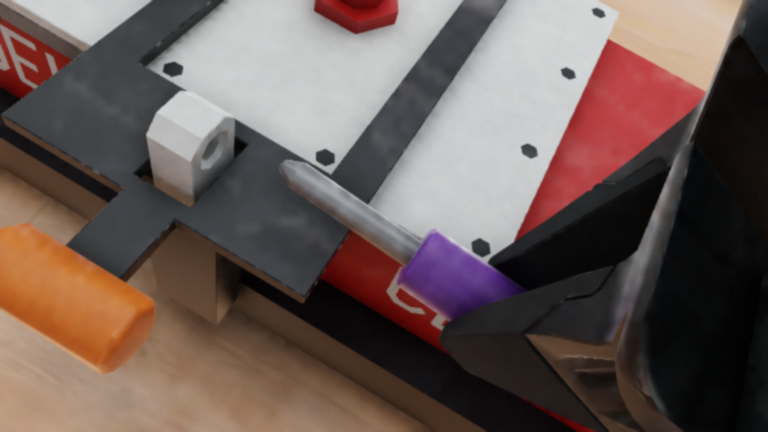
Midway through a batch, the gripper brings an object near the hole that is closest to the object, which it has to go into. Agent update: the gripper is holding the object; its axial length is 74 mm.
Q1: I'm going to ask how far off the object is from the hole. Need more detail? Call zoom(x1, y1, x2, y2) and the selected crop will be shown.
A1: zoom(190, 40, 460, 310)
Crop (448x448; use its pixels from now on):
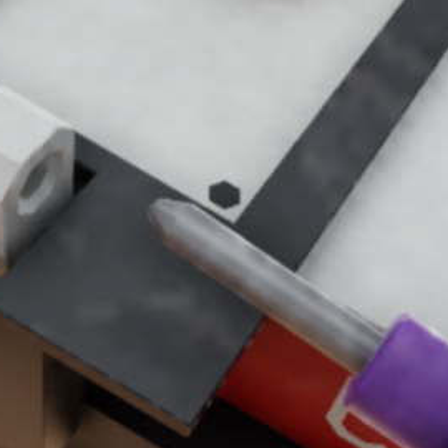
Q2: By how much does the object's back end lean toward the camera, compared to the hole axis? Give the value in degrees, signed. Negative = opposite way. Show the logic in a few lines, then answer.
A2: If it were straight, the object would be seen about 76° from end-on
It's seen about 79° from end-on
Its back end leans 79 - 76 = 3° away from the camera, so its leading end points toward the camera
Answer: -3
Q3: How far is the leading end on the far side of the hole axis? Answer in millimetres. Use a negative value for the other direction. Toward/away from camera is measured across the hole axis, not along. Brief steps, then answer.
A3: Leading end at (152, 206), hole at (40, 182)
Gap along the axis ≈ 16.7 mm
Pushed straight in, it lands at (43, 141)
Its miss has a component of 18.2 px toward the camera
Scale that way ≈ 2.76 px/mm
Offset = 18.2 / 2.76 = 6.6 mm
Answer: -6.6
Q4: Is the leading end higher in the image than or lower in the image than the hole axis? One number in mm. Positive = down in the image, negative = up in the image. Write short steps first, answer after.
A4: Leading end at (152, 206), hole at (40, 182)
Gap along the axis ≈ 16.7 mm
Pushed straight in, it lands at (43, 141)
Its miss has a component of 36.1 px up in the image
Scale that way ≈ 7.49 px/mm
Offset = 36.1 / 7.49 = 4.8 mm
Answer: -4.8
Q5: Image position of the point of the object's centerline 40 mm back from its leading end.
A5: (407, 381)
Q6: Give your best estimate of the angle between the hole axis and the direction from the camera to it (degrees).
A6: 70°
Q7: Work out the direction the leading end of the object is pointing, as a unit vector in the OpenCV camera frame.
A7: [-0.83, -0.56, 0.00]
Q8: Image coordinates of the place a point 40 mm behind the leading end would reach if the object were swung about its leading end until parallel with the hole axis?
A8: (420, 364)
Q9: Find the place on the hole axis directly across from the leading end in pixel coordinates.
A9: (144, 243)
